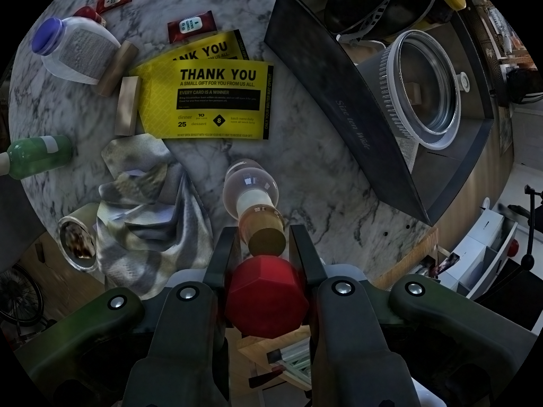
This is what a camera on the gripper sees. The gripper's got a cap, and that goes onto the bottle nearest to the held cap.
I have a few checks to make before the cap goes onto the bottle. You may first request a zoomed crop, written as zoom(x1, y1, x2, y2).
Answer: zoom(160, 170, 330, 340)
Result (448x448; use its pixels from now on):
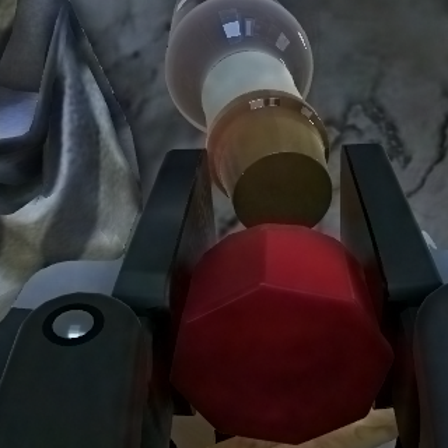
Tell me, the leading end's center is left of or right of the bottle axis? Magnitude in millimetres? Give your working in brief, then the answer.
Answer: Leading end at (279, 303), bottle at (283, 197)
Gap along the axis ≈ 29.8 mm
Pushed straight on, it lands at (251, 194)
Its miss has a component of 29.4 px left
Scale that way ≈ 5.65 px/mm
Offset = 29.4 / 5.65 = 5.2 mm
Answer: Left, 5.2 mm
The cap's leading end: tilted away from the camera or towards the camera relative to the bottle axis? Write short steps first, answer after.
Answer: If it were straight, the cap would be seen about 42° from end-on
It's seen about 34° from end-on
Its rear end leans 42 - 34 = 8° towards the camera, so its leading end points away from the camera
Answer: Away
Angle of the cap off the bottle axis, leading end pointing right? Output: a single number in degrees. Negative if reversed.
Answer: +7
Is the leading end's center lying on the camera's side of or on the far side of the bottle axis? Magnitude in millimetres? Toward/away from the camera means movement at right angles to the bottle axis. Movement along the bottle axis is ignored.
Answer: Camera's side, 2.5 mm
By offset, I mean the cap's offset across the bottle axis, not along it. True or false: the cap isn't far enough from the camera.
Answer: True
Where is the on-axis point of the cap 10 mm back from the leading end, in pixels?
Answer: (280, 351)
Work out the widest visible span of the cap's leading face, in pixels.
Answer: 182 px
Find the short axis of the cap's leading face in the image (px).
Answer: 147 px
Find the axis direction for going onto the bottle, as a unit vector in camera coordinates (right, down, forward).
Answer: [-0.19, -0.30, 0.93]
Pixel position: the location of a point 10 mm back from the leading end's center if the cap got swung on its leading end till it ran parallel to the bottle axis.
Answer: (293, 357)
